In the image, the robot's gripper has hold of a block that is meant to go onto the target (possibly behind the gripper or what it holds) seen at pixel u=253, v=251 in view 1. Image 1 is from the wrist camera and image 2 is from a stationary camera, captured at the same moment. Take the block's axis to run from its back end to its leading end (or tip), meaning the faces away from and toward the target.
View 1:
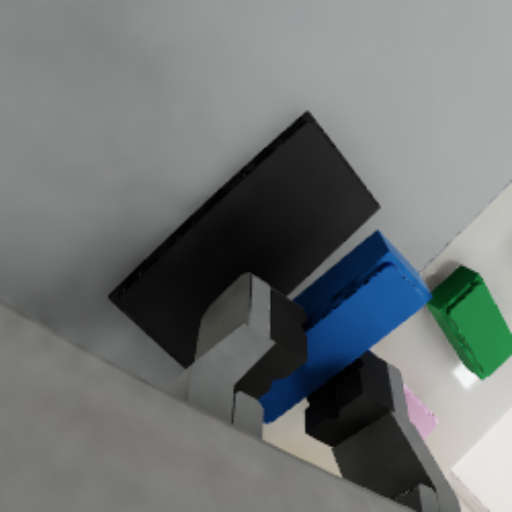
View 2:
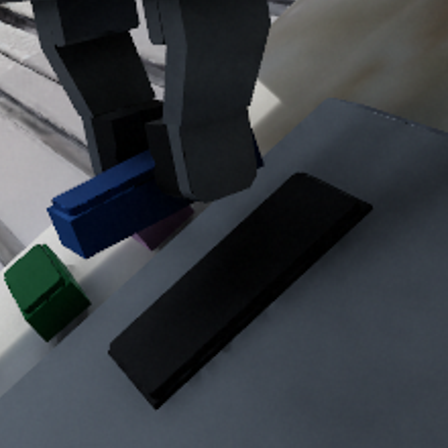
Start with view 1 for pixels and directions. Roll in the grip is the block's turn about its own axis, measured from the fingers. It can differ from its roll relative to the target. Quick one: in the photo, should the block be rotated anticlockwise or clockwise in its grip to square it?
It should be rotated anticlockwise in its grip.
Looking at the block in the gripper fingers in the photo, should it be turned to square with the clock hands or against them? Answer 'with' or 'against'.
against
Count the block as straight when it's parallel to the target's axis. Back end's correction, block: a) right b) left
a
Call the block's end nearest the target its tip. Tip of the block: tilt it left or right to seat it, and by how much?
Left by 12°
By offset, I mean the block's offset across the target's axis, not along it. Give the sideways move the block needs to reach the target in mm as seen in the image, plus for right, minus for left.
-9.3 mm
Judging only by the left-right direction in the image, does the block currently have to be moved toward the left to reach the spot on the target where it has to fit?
Yes
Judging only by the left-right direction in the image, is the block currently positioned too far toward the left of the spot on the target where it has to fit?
No
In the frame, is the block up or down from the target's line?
It's down from the line in the frame.
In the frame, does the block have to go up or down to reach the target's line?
It has to go up in the frame.
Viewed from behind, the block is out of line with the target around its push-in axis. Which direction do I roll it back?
Clockwise
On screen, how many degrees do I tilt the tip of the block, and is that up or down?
13°, down
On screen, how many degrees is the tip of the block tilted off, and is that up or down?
13°, up
